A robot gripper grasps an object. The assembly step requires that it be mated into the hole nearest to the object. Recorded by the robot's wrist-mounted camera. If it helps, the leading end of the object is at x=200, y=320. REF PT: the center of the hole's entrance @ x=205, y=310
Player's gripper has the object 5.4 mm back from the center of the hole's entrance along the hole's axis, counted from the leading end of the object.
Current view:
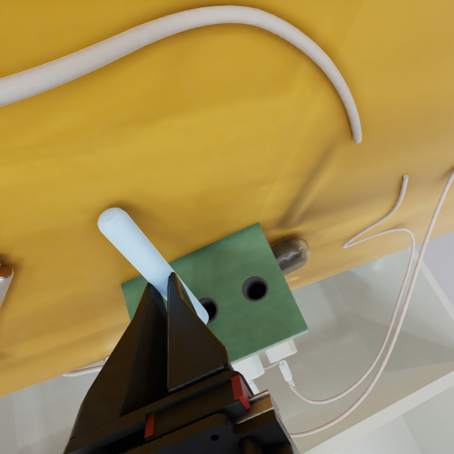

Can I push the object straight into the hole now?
Not yet. Swing the object's tail end 17° toward the bottom of the picture and 15° to the near side, pivoting on its leading end. Move the object 6.8 mm toward the top of the picture. Then guide it straight in.
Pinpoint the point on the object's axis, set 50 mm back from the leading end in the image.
x=164, y=279
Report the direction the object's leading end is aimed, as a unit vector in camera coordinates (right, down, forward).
[0.33, 0.63, 0.71]
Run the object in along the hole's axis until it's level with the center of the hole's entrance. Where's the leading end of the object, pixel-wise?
x=202, y=320
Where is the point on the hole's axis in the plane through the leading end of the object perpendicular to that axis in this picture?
x=203, y=309
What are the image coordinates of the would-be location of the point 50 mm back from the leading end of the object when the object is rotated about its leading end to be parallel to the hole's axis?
x=172, y=312
